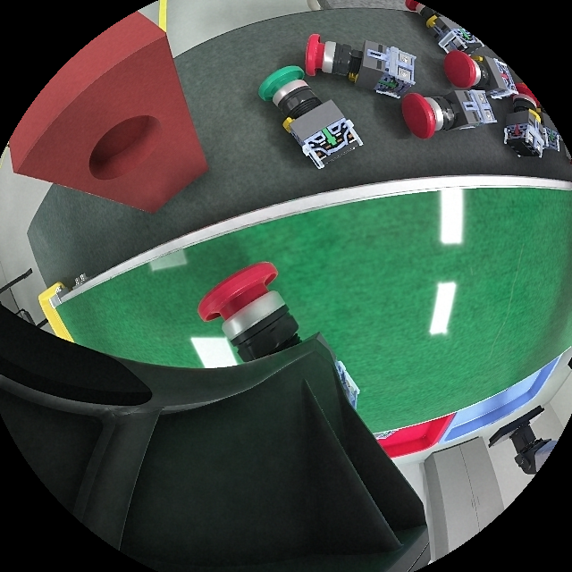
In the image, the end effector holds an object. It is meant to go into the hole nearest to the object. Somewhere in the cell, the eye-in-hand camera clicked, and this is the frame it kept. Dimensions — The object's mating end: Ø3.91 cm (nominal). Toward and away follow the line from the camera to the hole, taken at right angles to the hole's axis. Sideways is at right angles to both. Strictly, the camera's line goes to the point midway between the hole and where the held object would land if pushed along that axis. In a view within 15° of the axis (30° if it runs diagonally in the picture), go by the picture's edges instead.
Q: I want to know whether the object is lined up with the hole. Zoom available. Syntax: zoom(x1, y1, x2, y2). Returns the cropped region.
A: zoom(20, 60, 370, 410)
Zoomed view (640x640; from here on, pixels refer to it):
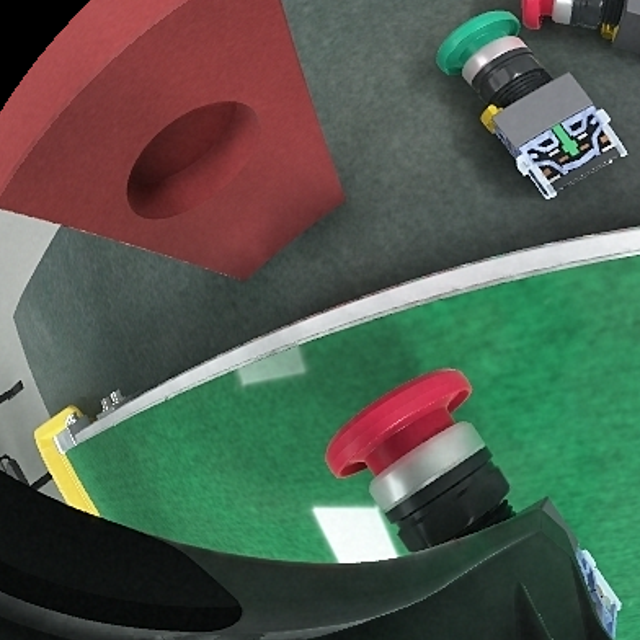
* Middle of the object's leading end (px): (387, 407)
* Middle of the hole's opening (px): (195, 163)
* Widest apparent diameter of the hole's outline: 158 px
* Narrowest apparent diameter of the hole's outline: 83 px
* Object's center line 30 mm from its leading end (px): (457, 512)
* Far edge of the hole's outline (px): (215, 193)
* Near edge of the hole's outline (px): (169, 123)
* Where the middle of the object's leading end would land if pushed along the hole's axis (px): (207, 158)
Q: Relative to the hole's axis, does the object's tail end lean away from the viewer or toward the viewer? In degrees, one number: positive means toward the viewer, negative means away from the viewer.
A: 20
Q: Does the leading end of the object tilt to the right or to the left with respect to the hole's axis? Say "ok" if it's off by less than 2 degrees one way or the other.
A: Right
